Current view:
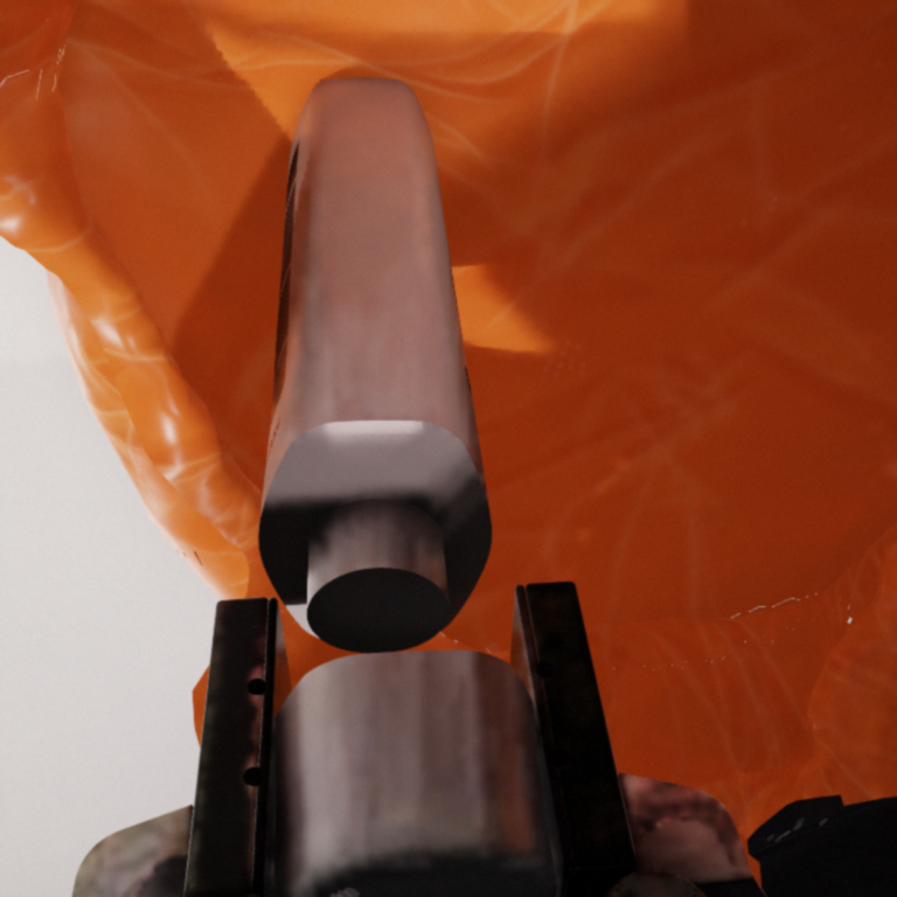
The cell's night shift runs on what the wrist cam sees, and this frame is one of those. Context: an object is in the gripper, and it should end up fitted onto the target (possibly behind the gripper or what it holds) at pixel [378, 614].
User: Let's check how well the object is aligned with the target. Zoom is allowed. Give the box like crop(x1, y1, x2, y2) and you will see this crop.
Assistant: crop(130, 417, 610, 897)
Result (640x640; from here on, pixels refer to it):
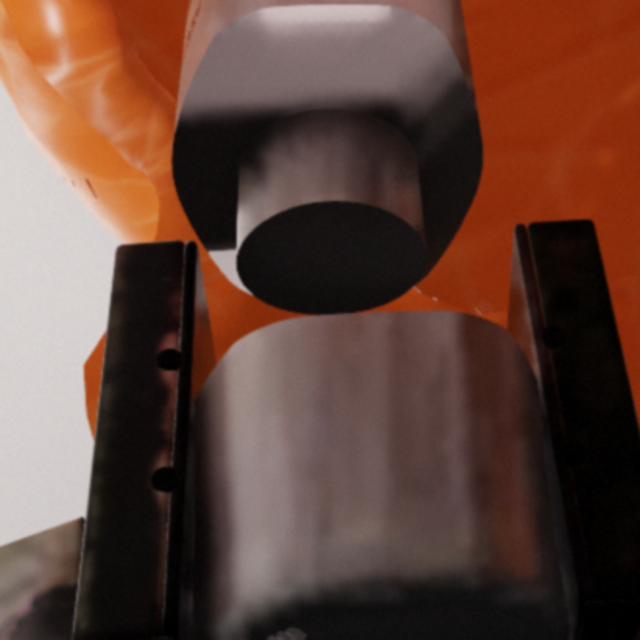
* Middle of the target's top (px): [332, 263]
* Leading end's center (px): [365, 430]
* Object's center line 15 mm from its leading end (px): [376, 606]
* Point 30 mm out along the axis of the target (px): [341, 566]
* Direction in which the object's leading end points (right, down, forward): [-0.08, -0.79, 0.61]
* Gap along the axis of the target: 16.5 mm
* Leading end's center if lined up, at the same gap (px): [336, 416]
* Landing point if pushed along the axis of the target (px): [358, 278]
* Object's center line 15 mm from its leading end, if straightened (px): [373, 597]
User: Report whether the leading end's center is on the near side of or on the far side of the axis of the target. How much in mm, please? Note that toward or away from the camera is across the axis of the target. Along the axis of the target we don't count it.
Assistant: Far side, 2.7 mm
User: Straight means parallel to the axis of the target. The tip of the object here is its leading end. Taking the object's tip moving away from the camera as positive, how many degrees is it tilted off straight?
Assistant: -7.9°
